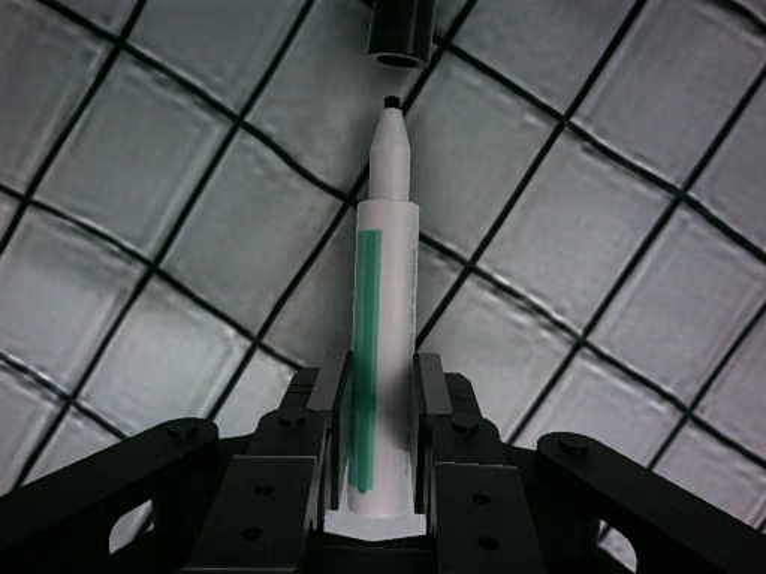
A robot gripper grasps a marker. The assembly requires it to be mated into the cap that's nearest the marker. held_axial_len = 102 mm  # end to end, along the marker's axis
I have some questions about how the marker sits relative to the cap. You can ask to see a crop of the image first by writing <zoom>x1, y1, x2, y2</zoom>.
<zoom>300, 40, 510, 250</zoom>
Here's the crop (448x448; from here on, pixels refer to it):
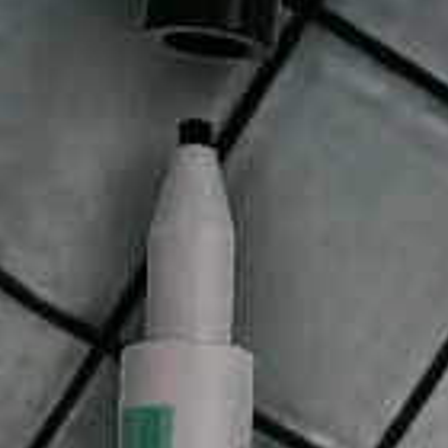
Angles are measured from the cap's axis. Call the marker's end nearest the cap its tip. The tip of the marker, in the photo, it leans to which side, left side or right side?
left
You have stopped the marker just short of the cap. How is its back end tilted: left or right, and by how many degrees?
Right, 5°
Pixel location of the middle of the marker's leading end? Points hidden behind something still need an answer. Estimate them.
(195, 125)
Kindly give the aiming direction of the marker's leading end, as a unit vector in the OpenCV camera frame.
[0.04, -1.00, 0.06]
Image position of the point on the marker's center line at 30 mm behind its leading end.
(186, 377)
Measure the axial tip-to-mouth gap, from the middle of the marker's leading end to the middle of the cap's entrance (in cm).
0.87 cm
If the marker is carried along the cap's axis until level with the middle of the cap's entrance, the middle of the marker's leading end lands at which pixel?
(205, 49)
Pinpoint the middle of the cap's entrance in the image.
(207, 45)
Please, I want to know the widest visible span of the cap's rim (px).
88 px
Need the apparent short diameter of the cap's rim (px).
21 px
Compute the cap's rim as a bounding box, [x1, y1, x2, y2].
[163, 33, 251, 57]
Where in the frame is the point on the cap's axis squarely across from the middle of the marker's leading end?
(197, 122)
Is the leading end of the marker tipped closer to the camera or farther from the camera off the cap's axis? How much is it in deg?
farther, 11°
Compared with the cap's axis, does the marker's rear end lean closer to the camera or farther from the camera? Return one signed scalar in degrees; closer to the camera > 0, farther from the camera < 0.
11
